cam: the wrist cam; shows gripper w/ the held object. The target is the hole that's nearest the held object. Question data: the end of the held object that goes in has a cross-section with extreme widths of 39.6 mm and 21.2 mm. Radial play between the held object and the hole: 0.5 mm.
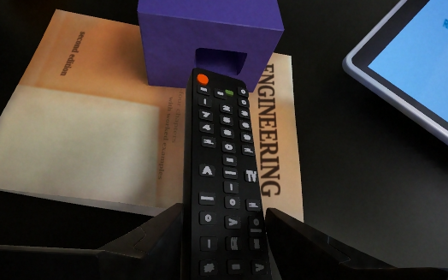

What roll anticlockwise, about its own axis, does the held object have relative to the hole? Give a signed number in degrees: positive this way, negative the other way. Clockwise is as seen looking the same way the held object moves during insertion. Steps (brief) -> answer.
Across its leading end, its midline runs from (189, 75) to (238, 89)
Matched to the hole, that would run from (188, 80) to (240, 85)
So it's rolled about 13° clockwise
Answer: -13
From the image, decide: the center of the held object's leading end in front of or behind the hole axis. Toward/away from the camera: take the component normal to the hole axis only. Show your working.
Leading end at (215, 83), hole at (219, 62)
Gap along the axis ≈ 33.6 mm
Pushed straight in, it lands at (213, 48)
Its miss has a component of 14.7 px toward the viewer
Scale that way ≈ 1.14 px/mm
Offset = 14.7 / 1.14 = 12.9 mm
Answer: in front
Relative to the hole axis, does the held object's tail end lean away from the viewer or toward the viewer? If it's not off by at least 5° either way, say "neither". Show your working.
If it were straight, the held object would be seen about 45° from end-on
It's seen about 46° from end-on
Its tail end leans 46 - 45 = 1° away from the viewer, so its leading end points toward the viewer
Answer: neither
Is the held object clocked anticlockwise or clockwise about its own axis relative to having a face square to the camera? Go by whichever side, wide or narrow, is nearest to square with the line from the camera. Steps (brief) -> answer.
Across its leading end, its midline runs from (189, 75) to (238, 89)
Square to the camera, that would run from (188, 85) to (241, 81)
So it's rolled about 26° clockwise
Answer: clockwise
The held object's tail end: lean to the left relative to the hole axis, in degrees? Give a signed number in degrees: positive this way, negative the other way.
1
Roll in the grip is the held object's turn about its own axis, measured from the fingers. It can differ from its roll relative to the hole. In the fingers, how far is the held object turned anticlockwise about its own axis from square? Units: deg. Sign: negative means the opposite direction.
-20
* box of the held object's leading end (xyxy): [188, 65, 243, 96]
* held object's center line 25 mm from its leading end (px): (216, 113)
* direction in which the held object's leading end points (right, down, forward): [-0.02, -0.94, 0.35]
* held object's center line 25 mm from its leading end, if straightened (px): (216, 113)
